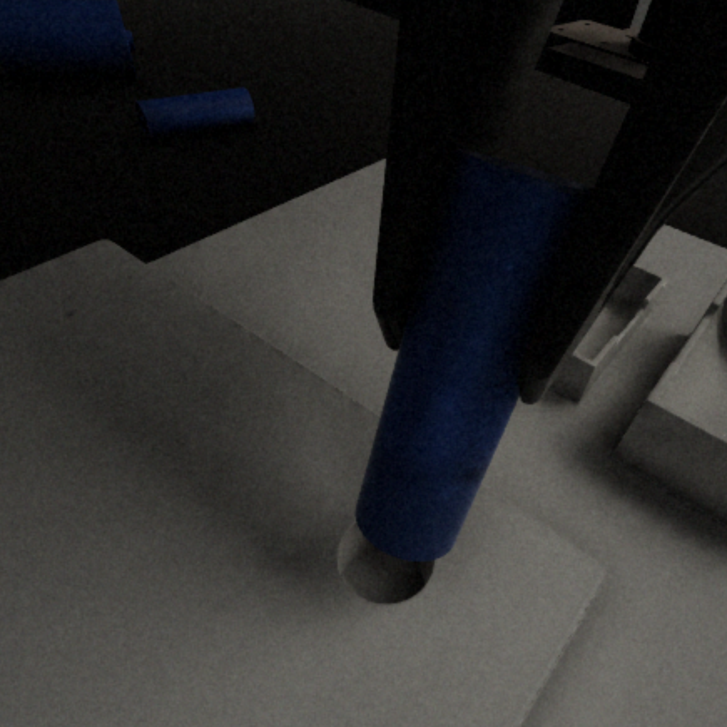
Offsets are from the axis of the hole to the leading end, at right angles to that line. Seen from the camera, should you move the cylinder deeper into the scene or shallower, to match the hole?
Deeper
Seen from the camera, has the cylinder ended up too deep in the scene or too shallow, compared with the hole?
Too shallow
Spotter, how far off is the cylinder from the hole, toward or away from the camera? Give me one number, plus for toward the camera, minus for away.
+1.3 mm
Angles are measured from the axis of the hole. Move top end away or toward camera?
toward
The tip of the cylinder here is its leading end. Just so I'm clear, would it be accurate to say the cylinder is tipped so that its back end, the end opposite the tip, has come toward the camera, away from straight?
No
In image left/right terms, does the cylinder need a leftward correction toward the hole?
Yes
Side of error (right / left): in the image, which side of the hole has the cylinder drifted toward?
Right
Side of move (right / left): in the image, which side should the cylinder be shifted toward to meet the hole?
Left
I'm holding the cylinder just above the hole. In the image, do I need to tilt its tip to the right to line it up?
Yes
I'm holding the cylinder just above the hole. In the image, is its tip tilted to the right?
No
